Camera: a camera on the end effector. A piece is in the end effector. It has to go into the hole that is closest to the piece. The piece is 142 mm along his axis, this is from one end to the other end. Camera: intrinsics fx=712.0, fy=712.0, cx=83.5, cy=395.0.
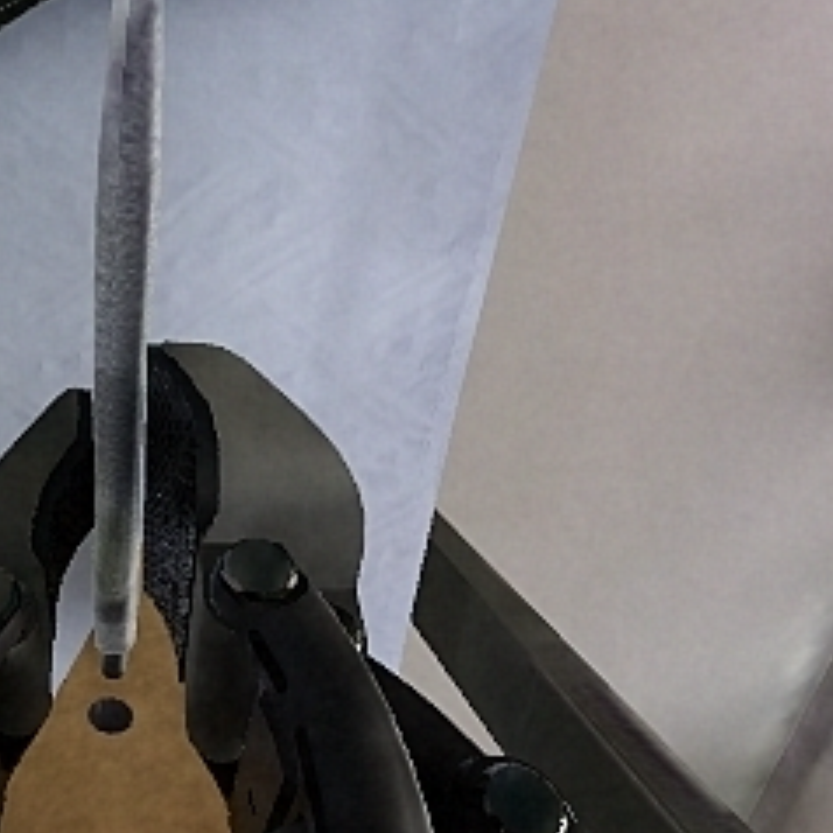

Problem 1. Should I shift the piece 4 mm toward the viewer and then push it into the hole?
No. Tilt the piece's rear end 9.4° away from the viewer, pivoting on its leading end. Then make that move, and slide it straight in.
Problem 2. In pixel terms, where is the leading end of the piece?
x=113, y=668
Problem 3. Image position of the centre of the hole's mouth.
x=110, y=715
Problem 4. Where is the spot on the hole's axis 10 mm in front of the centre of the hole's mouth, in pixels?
x=113, y=682
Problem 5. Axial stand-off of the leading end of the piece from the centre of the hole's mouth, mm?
11 mm
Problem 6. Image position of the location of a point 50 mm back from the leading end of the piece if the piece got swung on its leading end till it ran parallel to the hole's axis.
x=126, y=482
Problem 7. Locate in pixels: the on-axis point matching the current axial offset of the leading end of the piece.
x=113, y=680
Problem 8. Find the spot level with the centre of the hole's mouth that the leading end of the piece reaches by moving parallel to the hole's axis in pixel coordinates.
x=110, y=703
